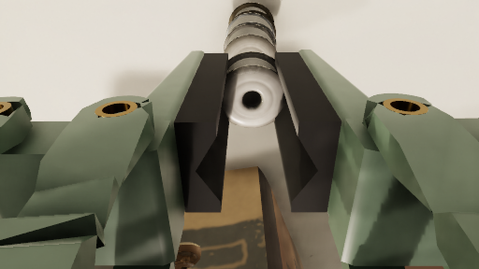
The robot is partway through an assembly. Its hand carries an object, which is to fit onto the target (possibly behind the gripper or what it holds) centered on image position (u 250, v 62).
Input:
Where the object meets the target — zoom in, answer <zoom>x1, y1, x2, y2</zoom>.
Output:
<zoom>190, 0, 340, 150</zoom>
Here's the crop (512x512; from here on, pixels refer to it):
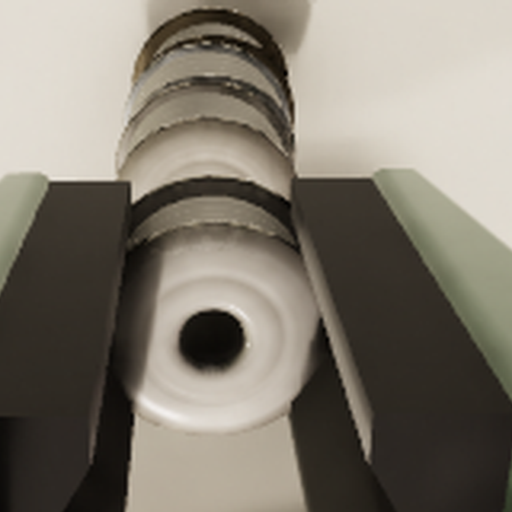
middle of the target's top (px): (206, 212)
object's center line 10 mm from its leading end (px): (212, 330)
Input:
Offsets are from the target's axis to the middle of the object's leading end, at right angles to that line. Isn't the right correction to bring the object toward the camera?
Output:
No
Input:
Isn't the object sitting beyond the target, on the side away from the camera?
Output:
No
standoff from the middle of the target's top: 21.5 mm
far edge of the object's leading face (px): (214, 373)
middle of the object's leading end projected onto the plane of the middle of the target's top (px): (205, 178)
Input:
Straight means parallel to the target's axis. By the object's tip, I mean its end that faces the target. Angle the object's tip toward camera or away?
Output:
toward
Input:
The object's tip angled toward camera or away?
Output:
away
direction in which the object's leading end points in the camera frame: [0.01, -0.60, 0.80]
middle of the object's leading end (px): (210, 279)
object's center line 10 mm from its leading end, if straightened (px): (212, 337)
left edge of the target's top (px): (110, 217)
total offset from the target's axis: 4.2 mm
